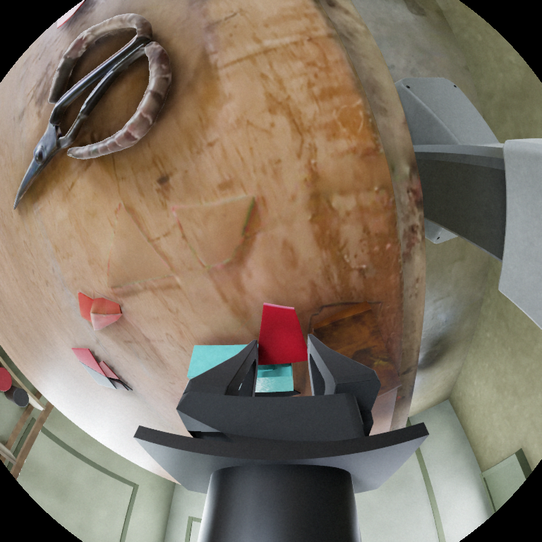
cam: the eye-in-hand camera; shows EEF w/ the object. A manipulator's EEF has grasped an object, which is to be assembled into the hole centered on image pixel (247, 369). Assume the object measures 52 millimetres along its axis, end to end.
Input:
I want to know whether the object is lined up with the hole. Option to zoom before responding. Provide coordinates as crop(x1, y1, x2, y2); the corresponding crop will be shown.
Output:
crop(180, 190, 400, 410)
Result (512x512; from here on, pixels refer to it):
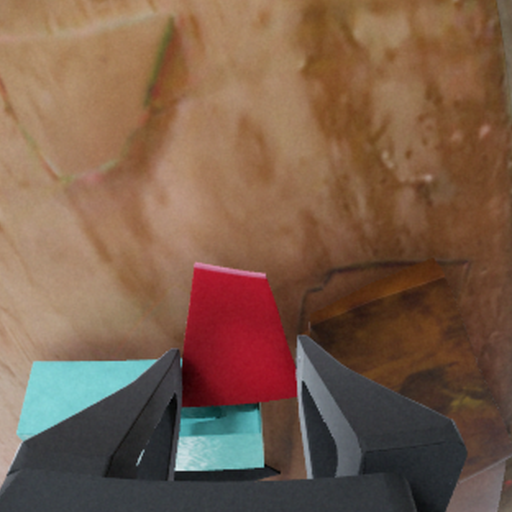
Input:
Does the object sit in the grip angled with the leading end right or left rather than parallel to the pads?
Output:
right
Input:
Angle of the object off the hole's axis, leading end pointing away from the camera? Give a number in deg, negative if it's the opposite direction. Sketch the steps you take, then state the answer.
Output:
If it were straight, the object would be seen about 28° from end-on
It's seen about 50° from end-on
Its tail end leans 50 - 28 = 22° farther from the camera, so its leading end points closer to the camera
So: -22
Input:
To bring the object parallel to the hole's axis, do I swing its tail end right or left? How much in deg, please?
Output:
5 degrees left
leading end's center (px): [240, 403]
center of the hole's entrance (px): [156, 416]
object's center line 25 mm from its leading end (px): [233, 341]
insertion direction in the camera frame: [0.12, 0.78, 0.62]
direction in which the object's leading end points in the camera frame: [0.11, 0.95, 0.28]
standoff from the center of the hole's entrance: 4.4 mm
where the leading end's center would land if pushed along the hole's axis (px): [241, 409]
